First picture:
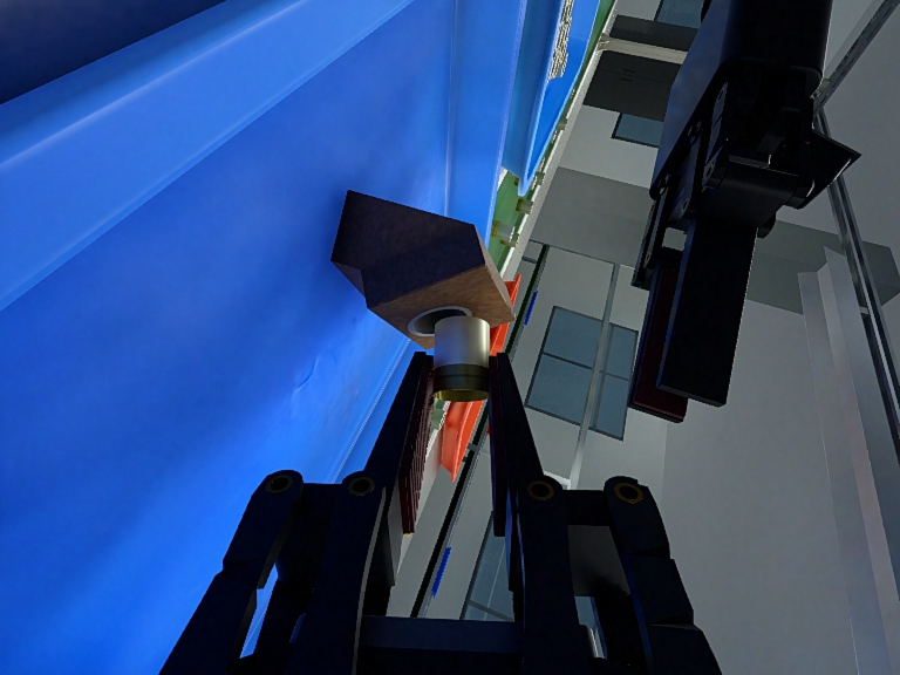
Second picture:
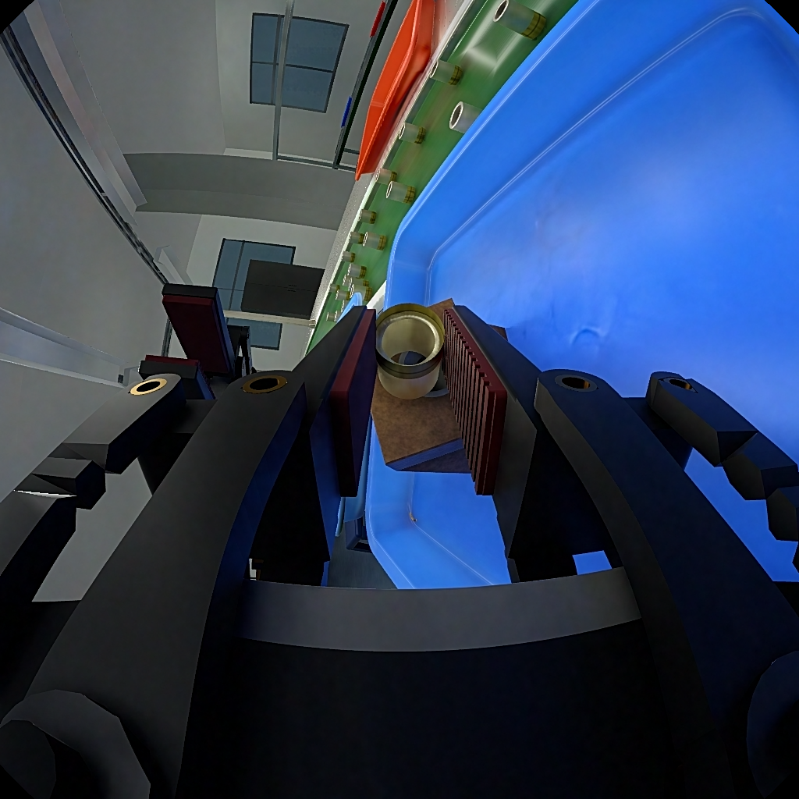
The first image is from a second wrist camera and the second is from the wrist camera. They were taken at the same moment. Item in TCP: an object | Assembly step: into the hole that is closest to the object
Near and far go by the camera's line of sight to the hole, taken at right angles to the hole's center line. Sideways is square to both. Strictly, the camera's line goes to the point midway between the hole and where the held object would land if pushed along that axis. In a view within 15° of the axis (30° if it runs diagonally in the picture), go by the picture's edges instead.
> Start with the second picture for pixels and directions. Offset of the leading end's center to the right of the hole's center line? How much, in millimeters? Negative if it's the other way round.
-10.0

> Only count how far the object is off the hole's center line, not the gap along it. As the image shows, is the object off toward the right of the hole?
No

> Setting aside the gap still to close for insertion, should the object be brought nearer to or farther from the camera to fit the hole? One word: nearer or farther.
farther

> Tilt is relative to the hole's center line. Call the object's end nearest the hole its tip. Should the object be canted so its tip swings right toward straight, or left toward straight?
Right

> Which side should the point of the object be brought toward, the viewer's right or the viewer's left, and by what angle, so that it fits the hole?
The viewer's right, 12°

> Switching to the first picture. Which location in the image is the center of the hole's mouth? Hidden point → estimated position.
(440,322)

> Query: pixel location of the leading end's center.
(462,326)

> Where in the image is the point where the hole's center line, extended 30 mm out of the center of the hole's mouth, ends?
(455,386)

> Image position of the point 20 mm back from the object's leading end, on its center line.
(462,371)

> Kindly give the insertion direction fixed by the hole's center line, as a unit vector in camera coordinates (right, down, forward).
[-0.22, -0.90, 0.37]

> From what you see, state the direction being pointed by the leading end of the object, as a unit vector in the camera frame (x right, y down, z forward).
[0.01, -0.94, 0.35]

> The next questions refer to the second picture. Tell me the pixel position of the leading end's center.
(408,371)

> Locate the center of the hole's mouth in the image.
(432,363)

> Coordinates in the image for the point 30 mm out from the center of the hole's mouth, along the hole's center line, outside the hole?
(417,327)

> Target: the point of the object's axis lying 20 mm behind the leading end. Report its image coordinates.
(408,347)

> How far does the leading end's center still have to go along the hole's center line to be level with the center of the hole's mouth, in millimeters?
6.5 mm

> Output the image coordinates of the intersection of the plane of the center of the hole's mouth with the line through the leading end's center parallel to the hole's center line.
(412,377)

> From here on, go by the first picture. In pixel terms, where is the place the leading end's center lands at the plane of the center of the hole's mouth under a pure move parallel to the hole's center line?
(458,312)

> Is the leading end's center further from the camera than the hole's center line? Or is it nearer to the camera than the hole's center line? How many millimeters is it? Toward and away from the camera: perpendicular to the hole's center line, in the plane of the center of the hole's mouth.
5.0 mm nearer

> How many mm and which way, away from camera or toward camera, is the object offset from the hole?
5.0 mm toward the camera.
